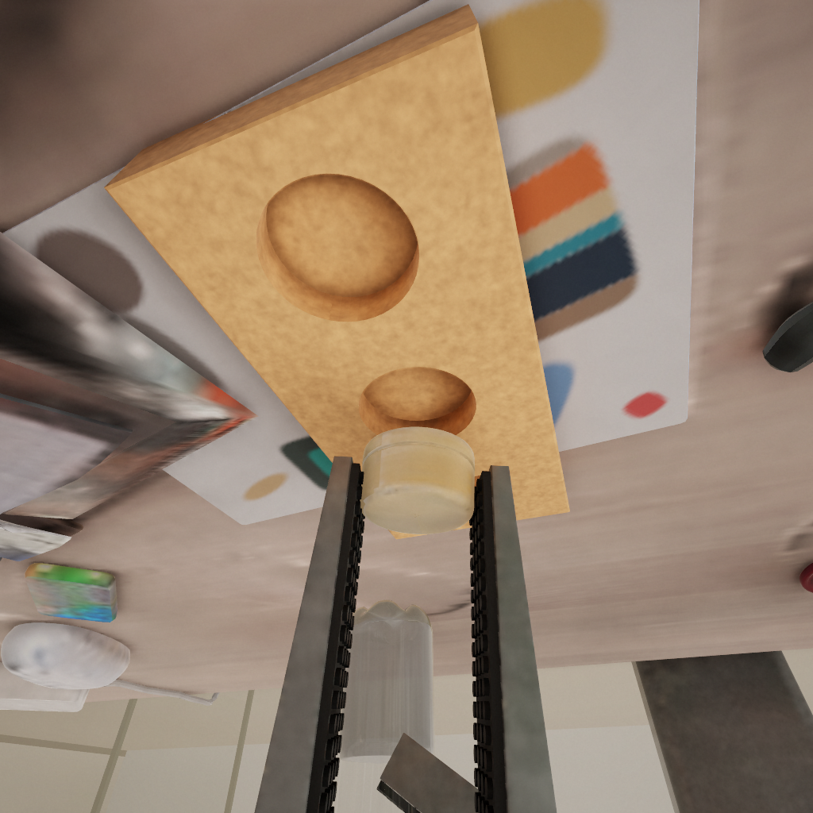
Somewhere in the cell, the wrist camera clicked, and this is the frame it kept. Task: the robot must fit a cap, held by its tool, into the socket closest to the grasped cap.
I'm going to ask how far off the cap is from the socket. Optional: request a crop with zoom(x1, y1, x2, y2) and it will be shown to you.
zoom(240, 310, 510, 580)
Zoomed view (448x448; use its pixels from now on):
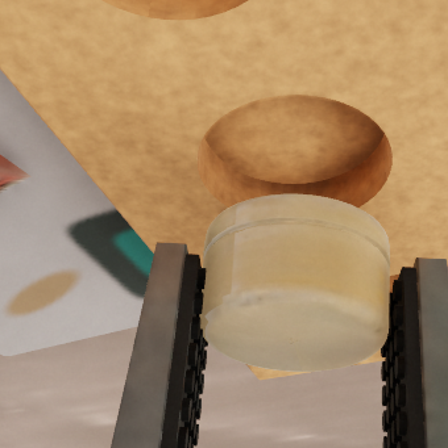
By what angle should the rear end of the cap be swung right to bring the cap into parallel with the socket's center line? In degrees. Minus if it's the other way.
+3
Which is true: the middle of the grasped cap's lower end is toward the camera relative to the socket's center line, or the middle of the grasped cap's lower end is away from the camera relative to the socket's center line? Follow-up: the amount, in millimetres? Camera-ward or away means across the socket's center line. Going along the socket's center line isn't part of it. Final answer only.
0.0 mm
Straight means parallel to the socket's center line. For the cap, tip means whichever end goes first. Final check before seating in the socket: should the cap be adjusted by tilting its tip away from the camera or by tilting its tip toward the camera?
It should be adjusted by tilting its tip 6° away from the camera.
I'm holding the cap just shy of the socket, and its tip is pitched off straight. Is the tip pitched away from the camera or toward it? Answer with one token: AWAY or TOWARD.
TOWARD
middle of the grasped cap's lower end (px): (297, 242)
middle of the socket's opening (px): (294, 165)
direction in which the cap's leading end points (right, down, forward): [0.05, -0.81, 0.59]
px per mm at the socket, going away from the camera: 3.7
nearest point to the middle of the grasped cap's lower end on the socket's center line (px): (295, 242)
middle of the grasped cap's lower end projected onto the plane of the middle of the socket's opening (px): (295, 165)
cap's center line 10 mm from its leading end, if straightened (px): (297, 294)
